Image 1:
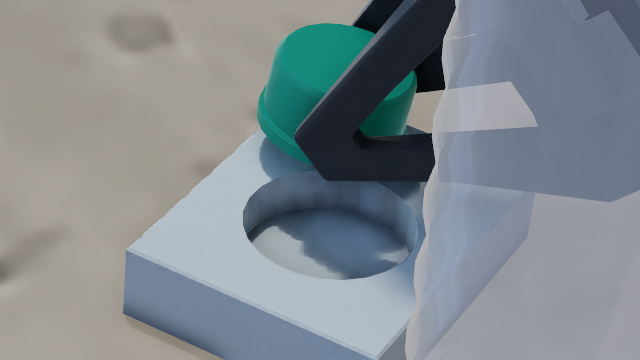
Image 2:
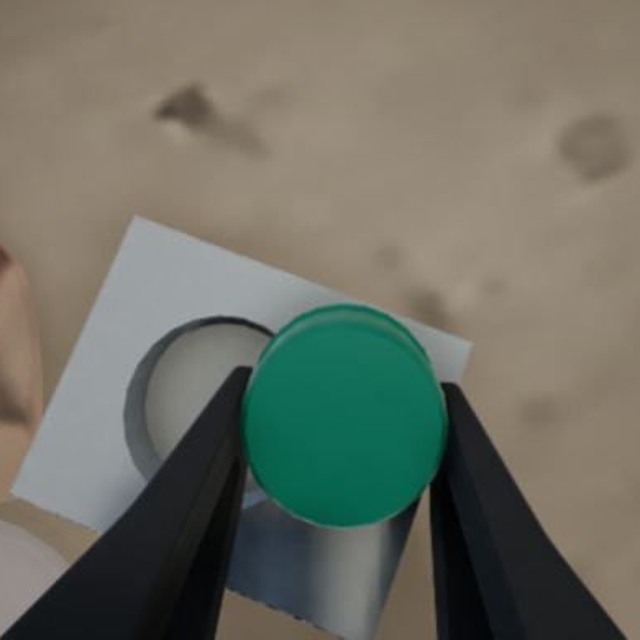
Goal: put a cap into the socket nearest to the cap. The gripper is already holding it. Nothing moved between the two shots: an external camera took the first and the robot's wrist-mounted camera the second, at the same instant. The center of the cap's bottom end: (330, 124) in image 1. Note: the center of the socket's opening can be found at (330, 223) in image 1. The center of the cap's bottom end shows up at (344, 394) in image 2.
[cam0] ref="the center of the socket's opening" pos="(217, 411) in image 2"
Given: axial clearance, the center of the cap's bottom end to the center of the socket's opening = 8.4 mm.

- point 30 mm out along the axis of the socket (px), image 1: (342, 119)
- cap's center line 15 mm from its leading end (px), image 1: (344, 75)
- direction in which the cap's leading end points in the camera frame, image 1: [-0.22, 0.78, 0.59]
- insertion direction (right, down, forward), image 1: [-0.09, 0.80, 0.60]
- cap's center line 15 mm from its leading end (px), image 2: (343, 419)
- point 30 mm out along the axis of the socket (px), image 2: (165, 447)
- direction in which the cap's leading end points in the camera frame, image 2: [0.00, 0.02, 1.00]
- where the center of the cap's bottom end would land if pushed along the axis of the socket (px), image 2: (344, 388)
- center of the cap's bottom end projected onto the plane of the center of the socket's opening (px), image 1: (327, 152)

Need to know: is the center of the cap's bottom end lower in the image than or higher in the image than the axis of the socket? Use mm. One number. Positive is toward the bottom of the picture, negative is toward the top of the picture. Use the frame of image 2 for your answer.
-5.0

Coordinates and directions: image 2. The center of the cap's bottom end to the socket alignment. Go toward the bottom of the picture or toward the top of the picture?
down

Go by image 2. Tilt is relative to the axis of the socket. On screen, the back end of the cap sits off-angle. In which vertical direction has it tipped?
Down

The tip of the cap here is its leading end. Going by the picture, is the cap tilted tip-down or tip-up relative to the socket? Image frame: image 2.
tip-up
